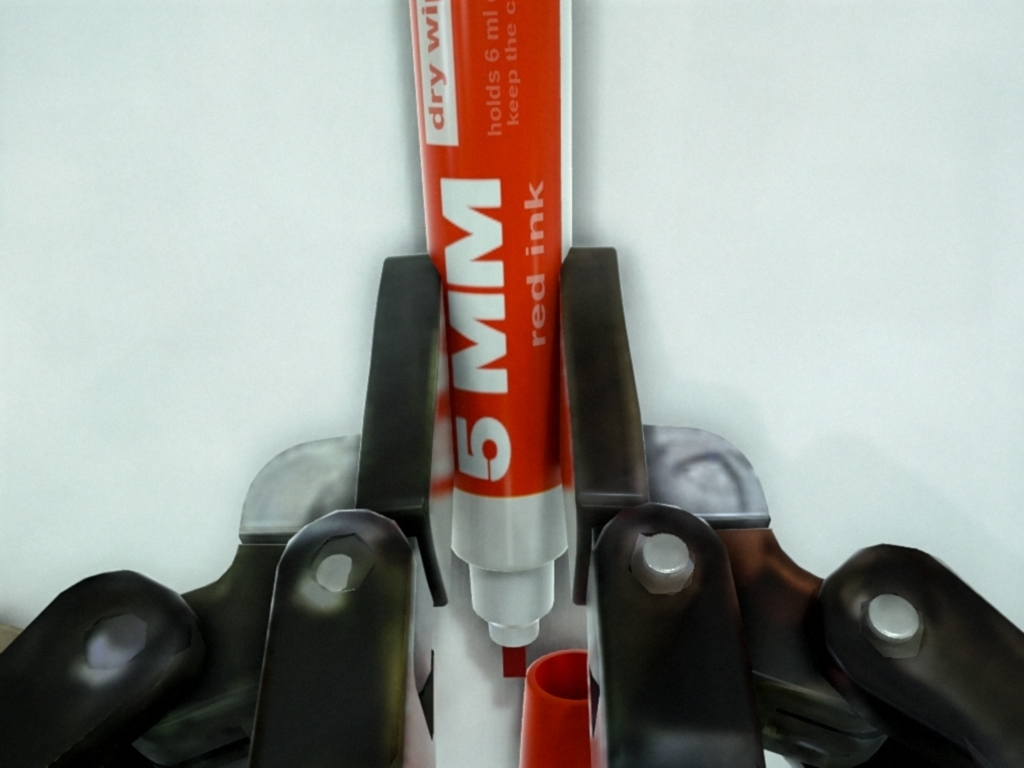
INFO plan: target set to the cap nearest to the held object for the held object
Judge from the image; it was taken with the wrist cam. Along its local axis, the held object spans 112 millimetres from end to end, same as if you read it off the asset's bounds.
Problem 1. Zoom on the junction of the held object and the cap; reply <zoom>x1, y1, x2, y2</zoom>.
<zoom>270, 438, 600, 768</zoom>
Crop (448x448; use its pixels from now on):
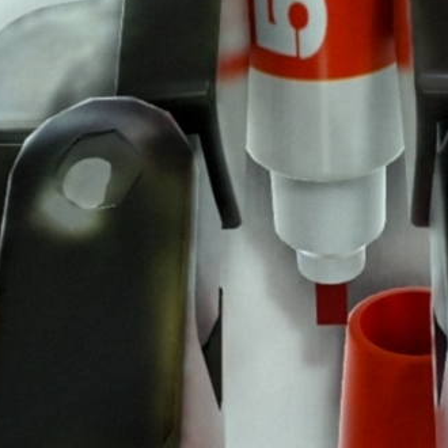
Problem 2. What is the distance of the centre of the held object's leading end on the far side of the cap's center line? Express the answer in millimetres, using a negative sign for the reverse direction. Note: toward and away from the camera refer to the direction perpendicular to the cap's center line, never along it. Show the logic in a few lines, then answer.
Leading end at [332, 315], cap at [416, 322]
Gap along the axis ≈ 3.2 mm
Pushed straight in, it lands at [333, 343]
Its miss has a component of 19.6 px closer to the camera
Scale that way ≈ 5.42 px/mm
Offset = 19.6 / 5.42 = 3.6 mm
Final answer: -3.6
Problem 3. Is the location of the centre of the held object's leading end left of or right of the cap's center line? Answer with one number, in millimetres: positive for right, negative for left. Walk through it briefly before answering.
Leading end at [332, 315], cap at [416, 322]
Gap along the axis ≈ 3.2 mm
Pushed straight in, it lands at [333, 343]
Its miss has a component of 82.7 px left
Scale that way ≈ 9.46 px/mm
Offset = 82.7 / 9.46 = 8.7 mm
Final answer: -8.7
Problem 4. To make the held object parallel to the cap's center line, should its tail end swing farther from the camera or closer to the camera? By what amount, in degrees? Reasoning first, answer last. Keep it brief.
If it were straight, the held object would be seen about 58° from end-on
It's seen about 53° from end-on
Its tail end leans 58 - 53 = 5° closer to the camera, so its leading end points farther from the camera
Final answer: 5° farther
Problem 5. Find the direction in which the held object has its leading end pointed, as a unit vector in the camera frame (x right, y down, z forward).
[0.03, 0.94, 0.34]
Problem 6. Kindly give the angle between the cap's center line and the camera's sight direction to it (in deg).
57
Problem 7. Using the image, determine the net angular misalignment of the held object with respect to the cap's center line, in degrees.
4
